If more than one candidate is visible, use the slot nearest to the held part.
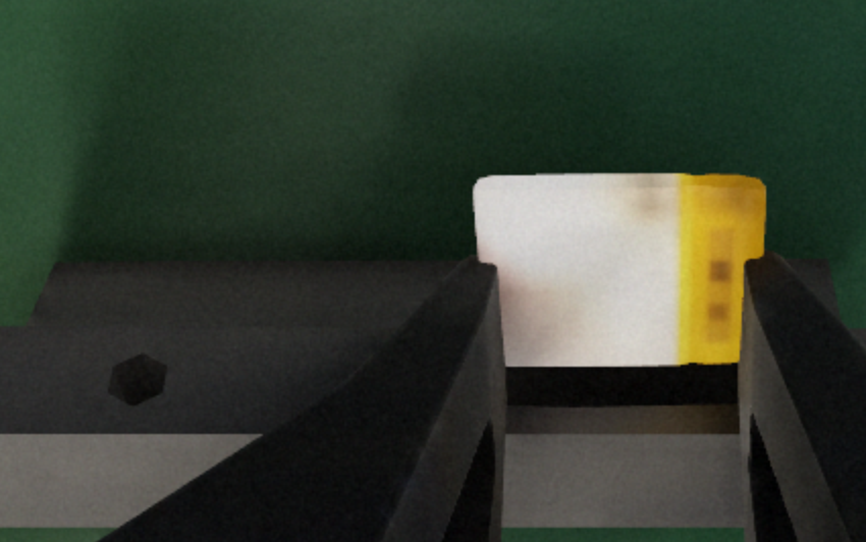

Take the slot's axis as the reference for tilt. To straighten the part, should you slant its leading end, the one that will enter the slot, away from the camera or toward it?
away
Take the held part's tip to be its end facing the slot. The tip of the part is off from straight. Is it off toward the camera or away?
toward
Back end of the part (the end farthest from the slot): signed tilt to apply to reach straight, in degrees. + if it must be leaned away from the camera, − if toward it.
-8°
